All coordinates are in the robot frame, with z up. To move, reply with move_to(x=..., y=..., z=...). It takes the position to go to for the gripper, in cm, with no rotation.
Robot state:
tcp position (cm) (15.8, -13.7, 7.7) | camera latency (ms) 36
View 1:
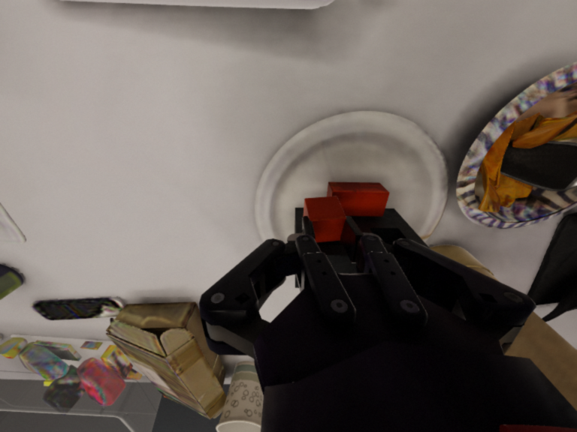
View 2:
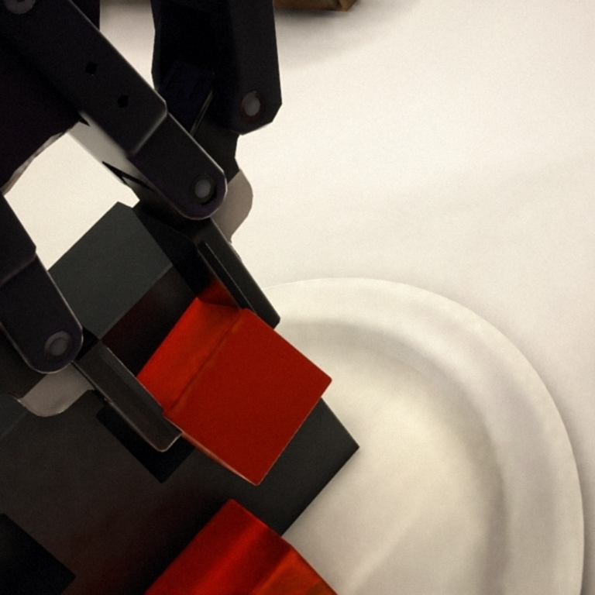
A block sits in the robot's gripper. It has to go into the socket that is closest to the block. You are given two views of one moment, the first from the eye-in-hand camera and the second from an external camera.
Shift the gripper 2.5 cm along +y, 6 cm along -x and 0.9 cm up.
move_to(x=9.8, y=-11.2, z=8.6)
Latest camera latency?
36 ms
